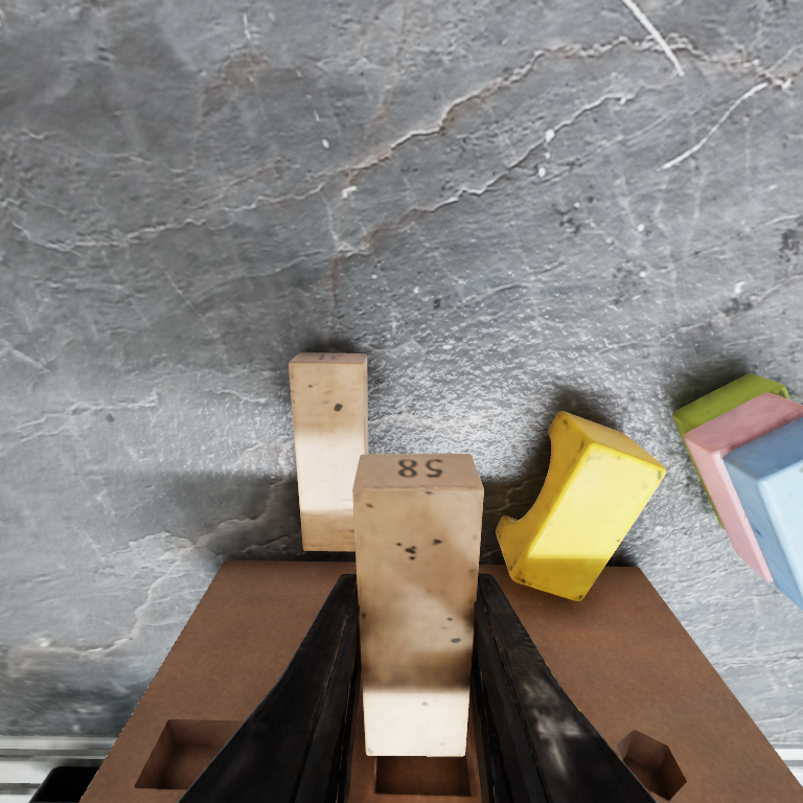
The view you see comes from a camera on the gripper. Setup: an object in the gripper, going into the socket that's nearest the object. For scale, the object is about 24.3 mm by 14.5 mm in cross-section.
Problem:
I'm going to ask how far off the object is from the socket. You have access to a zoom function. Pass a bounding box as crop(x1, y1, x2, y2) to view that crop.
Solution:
crop(220, 373, 650, 803)
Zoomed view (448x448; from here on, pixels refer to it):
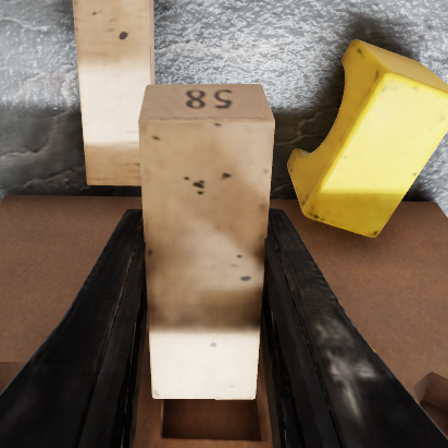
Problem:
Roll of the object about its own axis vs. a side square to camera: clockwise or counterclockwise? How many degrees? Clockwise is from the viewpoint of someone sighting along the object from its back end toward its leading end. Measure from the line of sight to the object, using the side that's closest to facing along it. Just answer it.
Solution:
2.2 degrees counterclockwise
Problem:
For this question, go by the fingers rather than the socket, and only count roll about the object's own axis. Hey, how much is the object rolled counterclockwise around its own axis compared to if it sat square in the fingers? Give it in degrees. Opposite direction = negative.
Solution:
1.4
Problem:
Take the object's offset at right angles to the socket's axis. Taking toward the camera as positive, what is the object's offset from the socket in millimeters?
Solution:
-1.5 mm
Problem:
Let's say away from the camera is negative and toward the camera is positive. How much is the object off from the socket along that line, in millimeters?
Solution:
-1.5 mm
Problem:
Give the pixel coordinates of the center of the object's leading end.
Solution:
(202, 367)
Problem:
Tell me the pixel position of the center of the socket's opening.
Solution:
(212, 400)
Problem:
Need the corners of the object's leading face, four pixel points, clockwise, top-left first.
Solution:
(156, 337), (247, 337), (255, 400), (151, 400)
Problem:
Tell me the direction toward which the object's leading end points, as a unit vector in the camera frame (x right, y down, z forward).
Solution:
[0.00, 0.94, 0.33]
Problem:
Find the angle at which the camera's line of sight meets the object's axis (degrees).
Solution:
32.2
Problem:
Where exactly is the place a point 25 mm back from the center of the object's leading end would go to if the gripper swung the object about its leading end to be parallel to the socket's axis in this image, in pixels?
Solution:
(204, 293)
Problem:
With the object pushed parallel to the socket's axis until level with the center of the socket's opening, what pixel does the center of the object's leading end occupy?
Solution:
(202, 393)
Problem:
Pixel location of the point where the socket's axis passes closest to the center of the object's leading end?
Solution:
(213, 374)
